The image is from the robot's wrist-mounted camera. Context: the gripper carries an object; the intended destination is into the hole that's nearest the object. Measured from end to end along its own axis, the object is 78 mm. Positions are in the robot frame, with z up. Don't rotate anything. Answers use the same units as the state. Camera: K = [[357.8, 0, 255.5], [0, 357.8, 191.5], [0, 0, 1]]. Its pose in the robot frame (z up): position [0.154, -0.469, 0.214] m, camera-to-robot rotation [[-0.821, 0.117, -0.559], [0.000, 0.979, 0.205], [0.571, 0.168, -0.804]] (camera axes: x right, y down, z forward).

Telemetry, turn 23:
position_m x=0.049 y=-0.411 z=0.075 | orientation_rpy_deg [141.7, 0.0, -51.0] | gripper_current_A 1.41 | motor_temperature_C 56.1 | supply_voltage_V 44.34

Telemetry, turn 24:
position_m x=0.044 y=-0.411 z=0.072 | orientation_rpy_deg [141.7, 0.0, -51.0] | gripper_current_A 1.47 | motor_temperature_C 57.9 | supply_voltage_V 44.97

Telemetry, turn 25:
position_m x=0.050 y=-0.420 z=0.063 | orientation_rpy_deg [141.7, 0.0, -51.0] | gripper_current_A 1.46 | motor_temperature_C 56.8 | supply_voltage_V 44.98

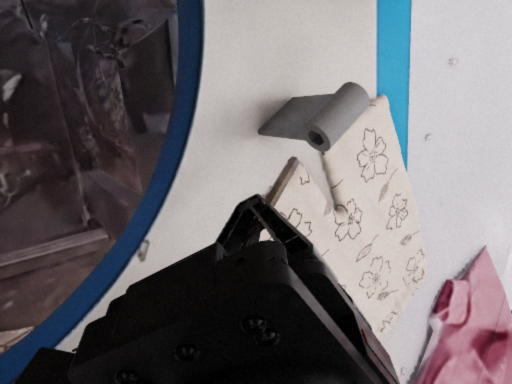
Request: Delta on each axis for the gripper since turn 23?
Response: x=0.001 y=-0.009 z=-0.012
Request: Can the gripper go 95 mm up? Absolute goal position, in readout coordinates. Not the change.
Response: x=0.050 y=-0.420 z=0.158
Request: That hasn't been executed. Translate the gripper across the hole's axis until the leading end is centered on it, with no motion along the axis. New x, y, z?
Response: x=0.049 y=-0.419 z=0.062
